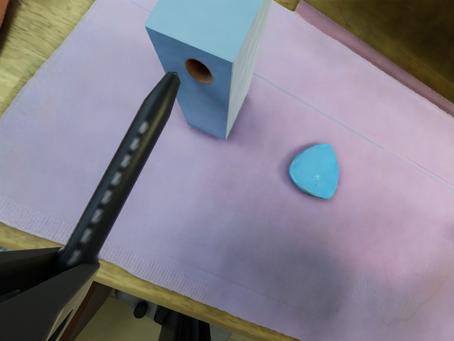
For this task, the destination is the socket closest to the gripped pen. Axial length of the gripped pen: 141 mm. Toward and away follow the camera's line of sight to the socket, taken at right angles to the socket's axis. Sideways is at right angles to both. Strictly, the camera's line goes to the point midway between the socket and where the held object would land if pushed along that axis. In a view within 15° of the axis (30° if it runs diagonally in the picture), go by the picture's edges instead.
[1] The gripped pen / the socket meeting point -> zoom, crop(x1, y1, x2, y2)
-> crop(110, 10, 260, 160)
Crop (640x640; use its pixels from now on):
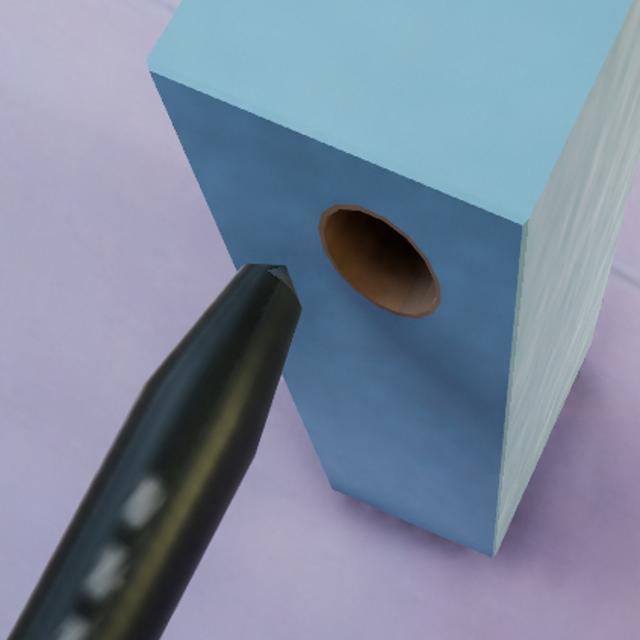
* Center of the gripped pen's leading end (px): (285, 264)
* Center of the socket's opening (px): (380, 265)
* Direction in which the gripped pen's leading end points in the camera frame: [0.43, -0.90, 0.10]
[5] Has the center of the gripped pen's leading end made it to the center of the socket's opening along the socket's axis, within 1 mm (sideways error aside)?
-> No
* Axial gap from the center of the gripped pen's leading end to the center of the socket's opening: 4 mm
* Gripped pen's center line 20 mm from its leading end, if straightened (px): (188, 446)
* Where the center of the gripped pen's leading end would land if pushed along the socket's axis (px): (302, 233)
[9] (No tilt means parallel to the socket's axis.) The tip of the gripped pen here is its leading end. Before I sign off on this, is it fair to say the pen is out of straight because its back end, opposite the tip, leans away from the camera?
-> Yes
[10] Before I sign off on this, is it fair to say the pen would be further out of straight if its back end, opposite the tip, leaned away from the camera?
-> Yes
